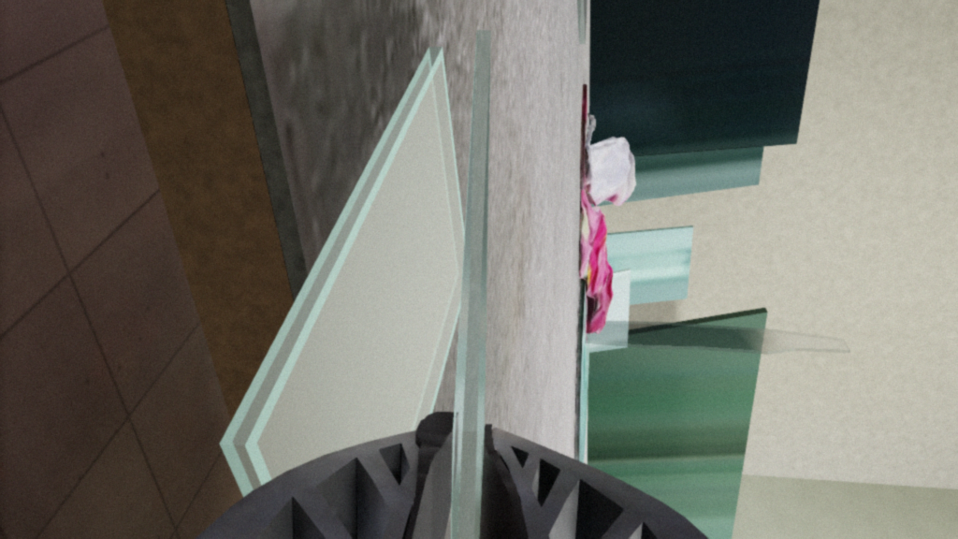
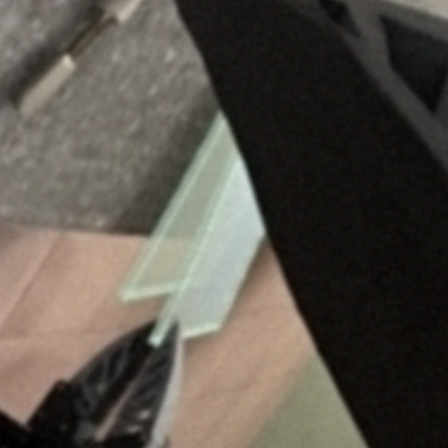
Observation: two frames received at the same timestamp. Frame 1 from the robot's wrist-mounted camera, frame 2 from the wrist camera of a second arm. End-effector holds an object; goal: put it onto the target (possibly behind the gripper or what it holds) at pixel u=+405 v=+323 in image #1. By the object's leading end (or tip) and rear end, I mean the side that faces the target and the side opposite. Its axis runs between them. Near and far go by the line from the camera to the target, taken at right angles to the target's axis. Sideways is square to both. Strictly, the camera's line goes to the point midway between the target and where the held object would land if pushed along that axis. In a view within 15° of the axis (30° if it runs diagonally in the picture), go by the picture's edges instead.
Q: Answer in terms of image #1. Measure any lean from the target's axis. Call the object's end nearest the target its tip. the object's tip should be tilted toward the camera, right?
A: no
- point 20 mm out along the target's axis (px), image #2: (255, 200)
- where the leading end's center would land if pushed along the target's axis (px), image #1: (392, 321)
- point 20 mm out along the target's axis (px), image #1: (482, 326)
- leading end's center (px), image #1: (464, 324)
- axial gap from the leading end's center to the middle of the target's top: 18 mm
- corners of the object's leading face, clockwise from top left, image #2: (262, 74), (316, 83), (213, 325), (145, 346)

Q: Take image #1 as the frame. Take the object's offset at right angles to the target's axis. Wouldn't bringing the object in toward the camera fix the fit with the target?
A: No

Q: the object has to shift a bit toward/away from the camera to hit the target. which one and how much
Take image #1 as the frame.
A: away, 12 mm

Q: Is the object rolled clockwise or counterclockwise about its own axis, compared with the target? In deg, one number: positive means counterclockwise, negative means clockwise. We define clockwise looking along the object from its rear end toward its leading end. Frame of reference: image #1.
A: -2.6
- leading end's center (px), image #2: (238, 211)
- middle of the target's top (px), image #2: (228, 182)
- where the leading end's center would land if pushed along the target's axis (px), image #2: (214, 196)

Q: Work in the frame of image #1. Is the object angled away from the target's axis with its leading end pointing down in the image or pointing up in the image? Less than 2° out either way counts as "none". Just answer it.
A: none

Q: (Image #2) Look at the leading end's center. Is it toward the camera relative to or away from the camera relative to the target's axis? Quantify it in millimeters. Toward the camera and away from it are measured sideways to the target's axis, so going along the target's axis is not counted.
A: 5 mm toward
